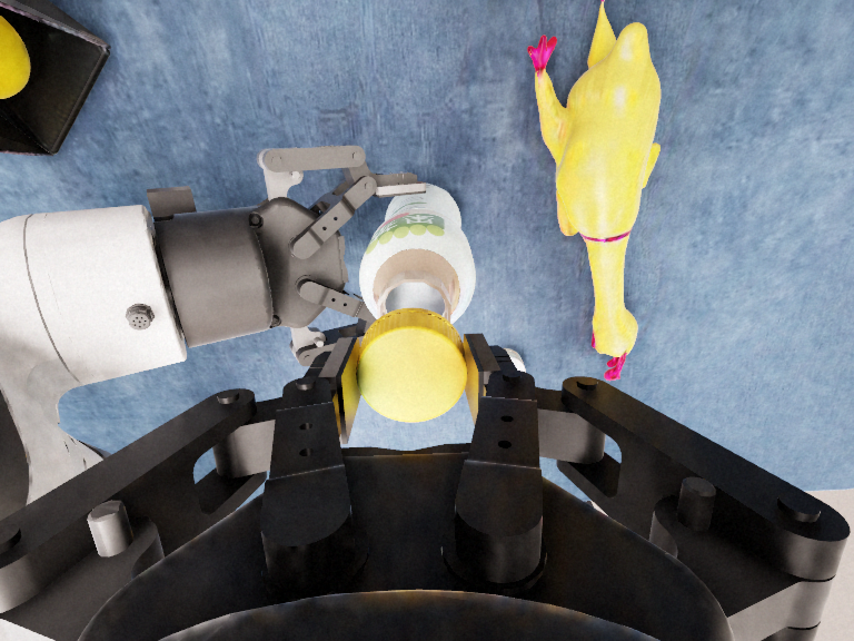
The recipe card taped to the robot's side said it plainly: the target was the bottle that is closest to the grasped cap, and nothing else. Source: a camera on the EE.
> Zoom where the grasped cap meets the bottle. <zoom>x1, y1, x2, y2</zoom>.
<zoom>310, 260, 500, 450</zoom>
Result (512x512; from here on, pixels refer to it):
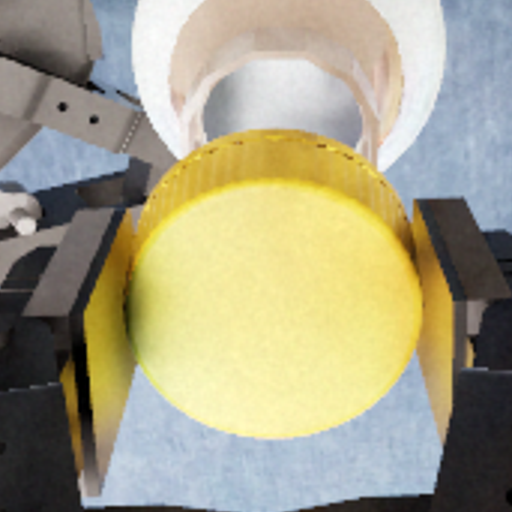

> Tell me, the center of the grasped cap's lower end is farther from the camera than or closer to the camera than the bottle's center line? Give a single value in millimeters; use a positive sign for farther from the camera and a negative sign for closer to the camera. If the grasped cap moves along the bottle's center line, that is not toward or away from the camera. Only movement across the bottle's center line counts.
+3.1

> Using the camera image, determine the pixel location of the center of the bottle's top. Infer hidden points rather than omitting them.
(280, 146)

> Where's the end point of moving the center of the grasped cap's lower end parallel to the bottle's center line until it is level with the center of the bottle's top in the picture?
(278, 163)

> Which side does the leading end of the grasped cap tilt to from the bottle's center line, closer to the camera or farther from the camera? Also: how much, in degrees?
0.3° farther

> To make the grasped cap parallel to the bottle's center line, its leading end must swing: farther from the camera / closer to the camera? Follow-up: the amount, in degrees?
0.3° closer

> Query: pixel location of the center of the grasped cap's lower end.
(274, 255)

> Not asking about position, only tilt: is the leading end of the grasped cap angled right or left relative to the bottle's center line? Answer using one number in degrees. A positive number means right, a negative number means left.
-0.7

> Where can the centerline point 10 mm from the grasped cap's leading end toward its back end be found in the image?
(274, 291)

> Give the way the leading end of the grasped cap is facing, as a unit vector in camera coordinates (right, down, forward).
[-0.02, -0.40, 0.91]
